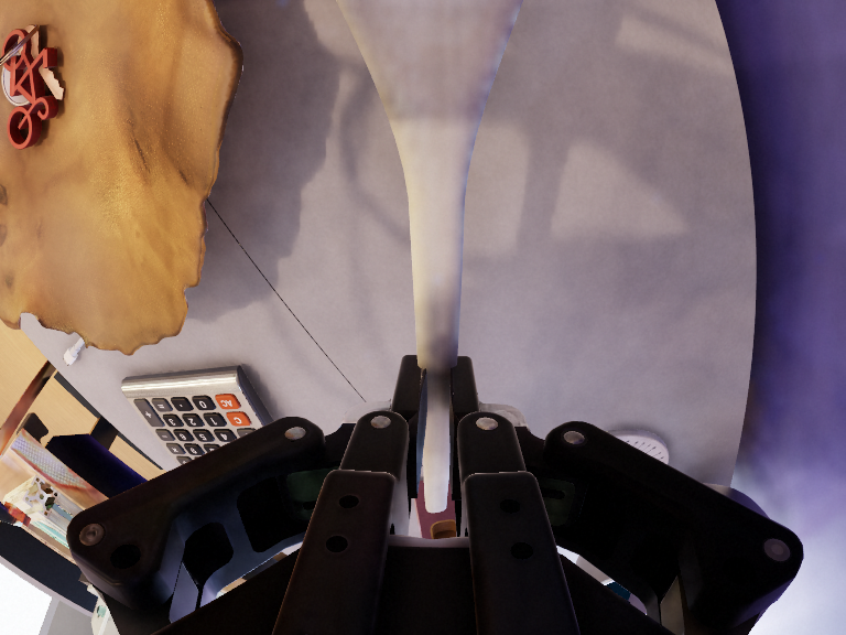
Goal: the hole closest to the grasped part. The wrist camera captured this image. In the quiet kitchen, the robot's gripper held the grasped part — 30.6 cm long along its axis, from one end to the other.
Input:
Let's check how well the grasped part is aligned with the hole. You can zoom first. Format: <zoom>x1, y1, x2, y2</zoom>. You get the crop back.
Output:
<zoom>380, 440, 500, 560</zoom>
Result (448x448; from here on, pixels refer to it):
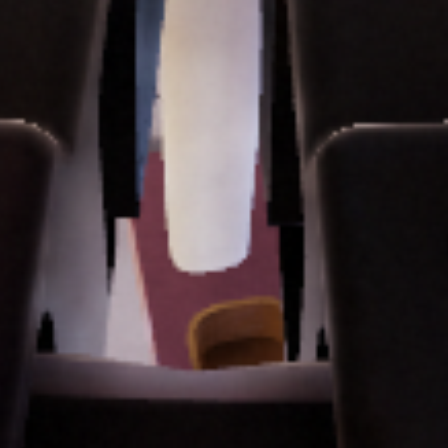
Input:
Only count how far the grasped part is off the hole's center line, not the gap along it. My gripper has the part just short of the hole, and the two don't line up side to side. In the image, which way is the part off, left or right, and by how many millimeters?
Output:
Left, 6 mm
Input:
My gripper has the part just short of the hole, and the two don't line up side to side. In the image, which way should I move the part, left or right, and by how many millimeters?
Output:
Right, 6 mm
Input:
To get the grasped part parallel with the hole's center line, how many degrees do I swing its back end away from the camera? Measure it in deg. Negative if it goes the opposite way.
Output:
+6.8
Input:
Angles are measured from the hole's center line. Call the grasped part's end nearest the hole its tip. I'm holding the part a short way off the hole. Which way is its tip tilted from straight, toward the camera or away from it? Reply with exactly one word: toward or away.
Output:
away
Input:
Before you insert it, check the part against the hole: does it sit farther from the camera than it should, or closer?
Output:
Closer
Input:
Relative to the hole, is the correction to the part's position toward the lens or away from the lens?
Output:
Away from the lens
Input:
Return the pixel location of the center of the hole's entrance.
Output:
(246, 343)
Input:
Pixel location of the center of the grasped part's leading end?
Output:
(208, 245)
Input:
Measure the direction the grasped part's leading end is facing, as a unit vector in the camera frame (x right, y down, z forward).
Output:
[0.03, 0.73, 0.69]
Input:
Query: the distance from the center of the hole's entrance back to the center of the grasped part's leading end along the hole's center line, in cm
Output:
4.2
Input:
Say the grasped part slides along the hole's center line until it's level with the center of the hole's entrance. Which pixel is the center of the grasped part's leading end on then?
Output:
(211, 359)
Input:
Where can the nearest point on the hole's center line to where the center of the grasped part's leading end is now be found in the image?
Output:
(248, 226)
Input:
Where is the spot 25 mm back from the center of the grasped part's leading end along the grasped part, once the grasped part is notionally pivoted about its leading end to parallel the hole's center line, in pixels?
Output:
(206, 157)
